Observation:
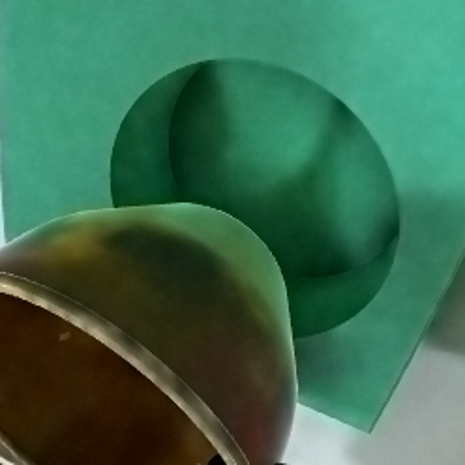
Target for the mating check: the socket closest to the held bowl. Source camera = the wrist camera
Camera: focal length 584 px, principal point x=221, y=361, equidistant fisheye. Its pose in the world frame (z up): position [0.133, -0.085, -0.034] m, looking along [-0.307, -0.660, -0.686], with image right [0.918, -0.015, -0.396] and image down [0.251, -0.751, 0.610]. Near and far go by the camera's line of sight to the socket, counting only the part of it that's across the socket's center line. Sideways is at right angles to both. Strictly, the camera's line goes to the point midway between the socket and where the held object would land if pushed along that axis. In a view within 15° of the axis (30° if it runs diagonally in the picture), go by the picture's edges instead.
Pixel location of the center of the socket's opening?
x=242, y=212

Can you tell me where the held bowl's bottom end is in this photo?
x=213, y=271

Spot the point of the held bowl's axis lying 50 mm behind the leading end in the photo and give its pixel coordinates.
x=78, y=435

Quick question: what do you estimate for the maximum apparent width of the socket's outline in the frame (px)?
308 px

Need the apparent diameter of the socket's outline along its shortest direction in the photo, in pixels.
258 px

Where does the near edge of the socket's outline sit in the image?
x=340, y=99

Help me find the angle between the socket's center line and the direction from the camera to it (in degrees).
34°

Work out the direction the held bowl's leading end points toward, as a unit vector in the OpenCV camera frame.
[0.48, -0.67, 0.57]

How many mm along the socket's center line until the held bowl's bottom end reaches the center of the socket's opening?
3.2 mm

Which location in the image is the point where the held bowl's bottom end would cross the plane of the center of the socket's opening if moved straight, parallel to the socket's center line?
x=219, y=264

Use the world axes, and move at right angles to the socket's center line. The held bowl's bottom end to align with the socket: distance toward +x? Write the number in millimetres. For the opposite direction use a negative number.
5.8

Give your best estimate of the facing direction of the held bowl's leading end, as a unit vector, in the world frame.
[0.09, 0.12, -0.99]

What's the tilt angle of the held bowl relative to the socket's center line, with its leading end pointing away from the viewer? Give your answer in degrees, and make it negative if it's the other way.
-9

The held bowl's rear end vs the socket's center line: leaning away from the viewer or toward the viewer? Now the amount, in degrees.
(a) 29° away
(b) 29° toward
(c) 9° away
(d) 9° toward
c

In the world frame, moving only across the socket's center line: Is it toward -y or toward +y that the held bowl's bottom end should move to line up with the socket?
+y

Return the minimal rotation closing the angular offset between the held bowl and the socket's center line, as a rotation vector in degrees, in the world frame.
[-7, 5, 0]

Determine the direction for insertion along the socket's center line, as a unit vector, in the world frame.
[0.00, 0.00, -1.00]

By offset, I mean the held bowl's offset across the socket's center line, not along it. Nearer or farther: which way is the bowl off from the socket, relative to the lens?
Farther

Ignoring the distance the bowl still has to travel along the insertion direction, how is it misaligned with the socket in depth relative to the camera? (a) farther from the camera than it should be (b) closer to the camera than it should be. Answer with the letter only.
a
